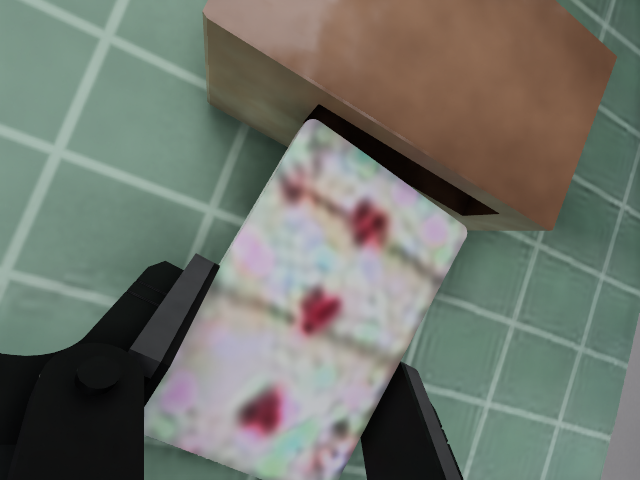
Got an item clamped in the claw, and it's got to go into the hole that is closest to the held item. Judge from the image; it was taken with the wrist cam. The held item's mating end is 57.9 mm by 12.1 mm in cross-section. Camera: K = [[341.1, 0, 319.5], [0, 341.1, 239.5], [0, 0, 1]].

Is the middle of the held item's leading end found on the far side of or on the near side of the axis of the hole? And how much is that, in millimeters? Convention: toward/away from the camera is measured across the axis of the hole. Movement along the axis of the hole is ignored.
1.4 mm to the far side

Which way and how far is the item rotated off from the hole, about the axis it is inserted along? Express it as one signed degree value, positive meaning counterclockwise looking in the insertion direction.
+2°

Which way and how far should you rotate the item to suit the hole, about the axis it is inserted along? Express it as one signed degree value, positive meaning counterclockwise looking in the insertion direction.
-2°

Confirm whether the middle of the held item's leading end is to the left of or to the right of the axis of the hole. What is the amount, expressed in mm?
3.2 mm left

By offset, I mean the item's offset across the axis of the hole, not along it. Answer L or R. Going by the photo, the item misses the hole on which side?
L

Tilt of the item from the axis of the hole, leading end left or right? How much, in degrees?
6 degrees right

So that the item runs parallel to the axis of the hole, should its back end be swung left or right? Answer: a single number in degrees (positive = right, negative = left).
6

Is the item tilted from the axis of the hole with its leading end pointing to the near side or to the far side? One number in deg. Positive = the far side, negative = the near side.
0

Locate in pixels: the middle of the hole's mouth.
(402,169)

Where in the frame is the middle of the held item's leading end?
(387,177)

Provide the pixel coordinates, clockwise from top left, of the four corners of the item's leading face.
(311,114), (470,226), (445,225), (301,127)

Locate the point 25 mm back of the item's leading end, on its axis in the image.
(345,250)

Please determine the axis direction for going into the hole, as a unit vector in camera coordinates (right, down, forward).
[0.40, -0.91, 0.10]

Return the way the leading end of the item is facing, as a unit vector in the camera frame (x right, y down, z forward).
[0.50, -0.87, 0.08]

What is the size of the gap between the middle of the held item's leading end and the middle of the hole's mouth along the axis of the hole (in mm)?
3.5

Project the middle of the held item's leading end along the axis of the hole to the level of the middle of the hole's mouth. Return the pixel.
(391,166)
